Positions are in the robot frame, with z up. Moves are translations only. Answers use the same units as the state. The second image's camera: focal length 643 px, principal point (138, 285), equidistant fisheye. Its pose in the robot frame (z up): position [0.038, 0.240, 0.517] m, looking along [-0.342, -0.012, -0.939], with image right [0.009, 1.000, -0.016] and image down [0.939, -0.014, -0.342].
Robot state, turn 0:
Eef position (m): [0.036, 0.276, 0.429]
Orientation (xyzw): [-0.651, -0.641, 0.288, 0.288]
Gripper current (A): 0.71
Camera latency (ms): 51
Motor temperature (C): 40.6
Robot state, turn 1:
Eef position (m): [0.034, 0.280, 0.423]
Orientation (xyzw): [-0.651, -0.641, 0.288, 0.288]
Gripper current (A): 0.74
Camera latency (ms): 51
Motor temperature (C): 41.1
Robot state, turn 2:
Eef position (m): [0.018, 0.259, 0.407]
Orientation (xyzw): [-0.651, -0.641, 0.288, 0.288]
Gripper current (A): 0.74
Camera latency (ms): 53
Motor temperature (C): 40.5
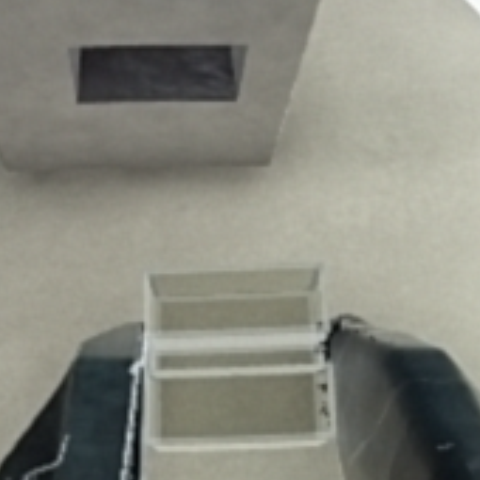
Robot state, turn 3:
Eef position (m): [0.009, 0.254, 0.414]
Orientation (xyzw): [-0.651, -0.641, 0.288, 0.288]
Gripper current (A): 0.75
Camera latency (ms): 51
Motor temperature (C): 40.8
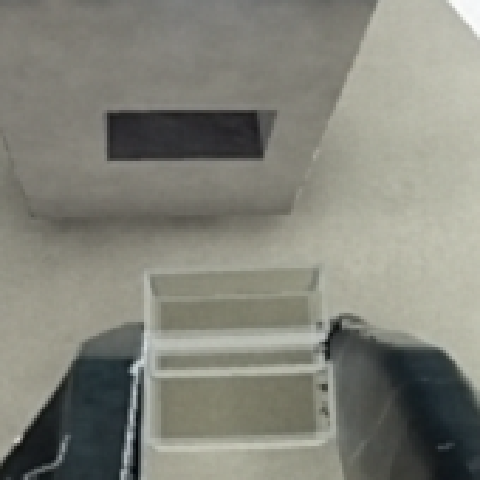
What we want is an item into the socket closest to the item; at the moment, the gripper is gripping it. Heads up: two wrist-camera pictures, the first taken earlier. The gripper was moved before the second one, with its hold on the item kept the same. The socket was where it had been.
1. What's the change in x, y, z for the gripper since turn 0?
[-0.027, -0.022, -0.015]

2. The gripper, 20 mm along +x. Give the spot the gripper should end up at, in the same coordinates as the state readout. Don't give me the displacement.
[0.029, 0.254, 0.414]

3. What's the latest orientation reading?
[-0.651, -0.641, 0.288, 0.288]

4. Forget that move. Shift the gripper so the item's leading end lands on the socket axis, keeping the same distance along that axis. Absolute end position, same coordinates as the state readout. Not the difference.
[0.009, 0.247, 0.417]
